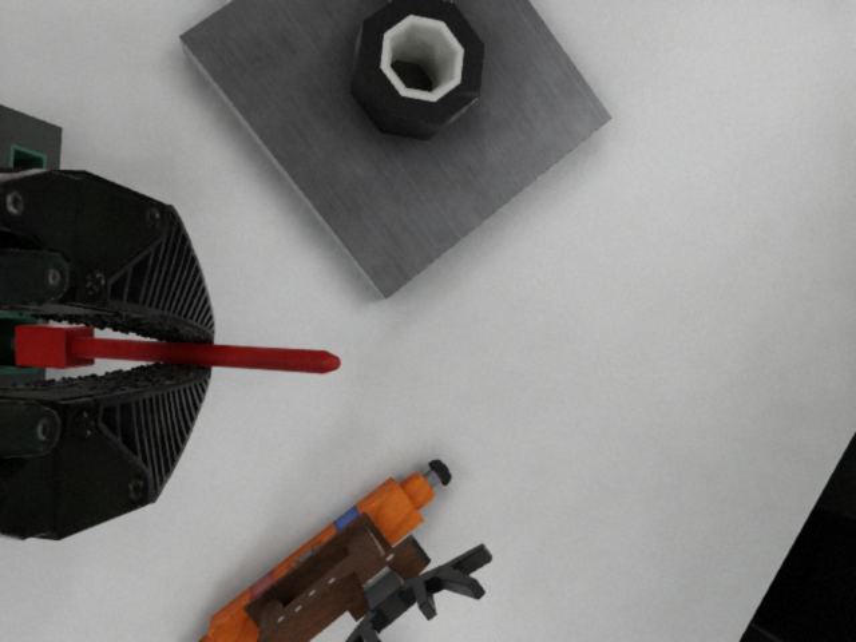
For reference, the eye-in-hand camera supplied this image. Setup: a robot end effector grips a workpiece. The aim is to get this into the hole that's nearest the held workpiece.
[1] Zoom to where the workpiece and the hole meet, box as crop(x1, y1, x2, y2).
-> crop(0, 270, 160, 430)
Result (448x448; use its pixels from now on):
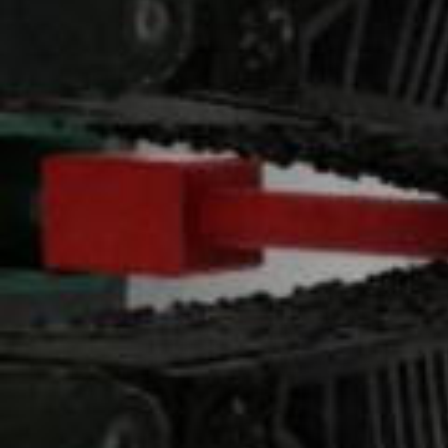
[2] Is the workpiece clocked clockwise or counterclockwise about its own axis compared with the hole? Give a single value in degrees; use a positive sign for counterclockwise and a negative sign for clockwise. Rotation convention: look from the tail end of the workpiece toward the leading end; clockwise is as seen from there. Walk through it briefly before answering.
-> Across its leading end, its midline runs from (41, 181) to (42, 228)
Matched to the hole, that would run from (43, 181) to (40, 229)
So it's rolled about 5° counterclockwise
Answer: 5
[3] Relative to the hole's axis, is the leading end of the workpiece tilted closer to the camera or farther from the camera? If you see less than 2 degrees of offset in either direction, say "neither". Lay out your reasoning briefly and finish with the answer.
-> If it were straight, the workpiece would be seen about 42° from end-on
It's seen about 38° from end-on
Its tail end leans 42 - 38 = 4° closer to the camera, so its leading end points farther from the camera
Answer: farther
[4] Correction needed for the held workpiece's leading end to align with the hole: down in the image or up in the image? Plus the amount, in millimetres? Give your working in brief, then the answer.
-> Leading end at (42, 205), hole at (45, 206)
Gap along the axis ≈ 4.6 mm
Pushed straight in, it lands at (9, 203)
Its miss has a component of 1.0 px up in the image
Scale that way ≈ 9.01 px/mm
Offset = 1.0 / 9.01 = 0.1 mm
Answer: 0.1 mm down
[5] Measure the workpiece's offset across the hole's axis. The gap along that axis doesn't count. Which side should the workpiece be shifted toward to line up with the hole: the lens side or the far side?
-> the far side
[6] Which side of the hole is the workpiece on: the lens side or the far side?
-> the lens side
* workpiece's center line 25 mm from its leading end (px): (209, 215)
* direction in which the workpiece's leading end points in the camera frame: [-0.93, -0.03, 0.38]
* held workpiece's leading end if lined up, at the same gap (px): (76, 208)
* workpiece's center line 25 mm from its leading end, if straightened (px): (223, 217)
